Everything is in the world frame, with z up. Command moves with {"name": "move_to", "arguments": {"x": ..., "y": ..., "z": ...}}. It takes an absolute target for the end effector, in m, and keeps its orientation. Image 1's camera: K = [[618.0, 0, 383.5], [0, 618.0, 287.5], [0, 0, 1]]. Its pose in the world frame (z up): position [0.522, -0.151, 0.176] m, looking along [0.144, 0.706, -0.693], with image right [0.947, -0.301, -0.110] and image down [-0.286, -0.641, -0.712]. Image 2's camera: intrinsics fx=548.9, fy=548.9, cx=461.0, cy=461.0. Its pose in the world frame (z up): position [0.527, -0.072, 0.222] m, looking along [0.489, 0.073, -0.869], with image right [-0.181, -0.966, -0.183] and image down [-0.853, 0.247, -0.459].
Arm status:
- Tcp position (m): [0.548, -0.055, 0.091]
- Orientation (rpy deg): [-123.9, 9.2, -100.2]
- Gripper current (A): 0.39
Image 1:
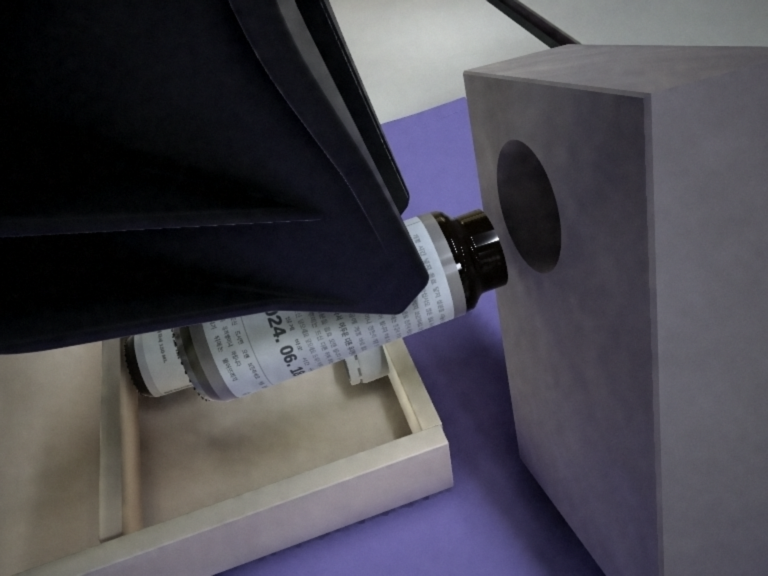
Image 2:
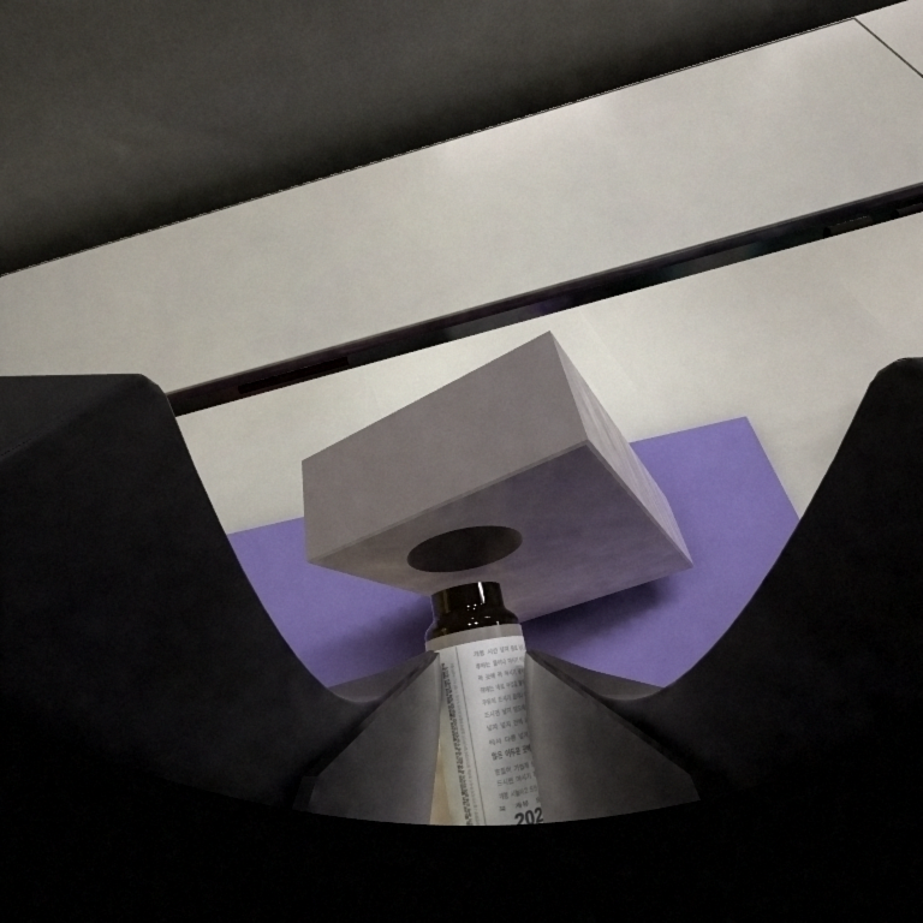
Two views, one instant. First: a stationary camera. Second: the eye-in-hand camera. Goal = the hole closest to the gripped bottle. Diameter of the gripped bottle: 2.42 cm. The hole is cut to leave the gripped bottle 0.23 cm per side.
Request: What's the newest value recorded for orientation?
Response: [-123.9, 9.2, -100.2]

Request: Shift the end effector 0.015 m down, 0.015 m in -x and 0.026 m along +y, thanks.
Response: {"name": "move_to", "arguments": {"x": 0.533, "y": -0.029, "z": 0.076}}
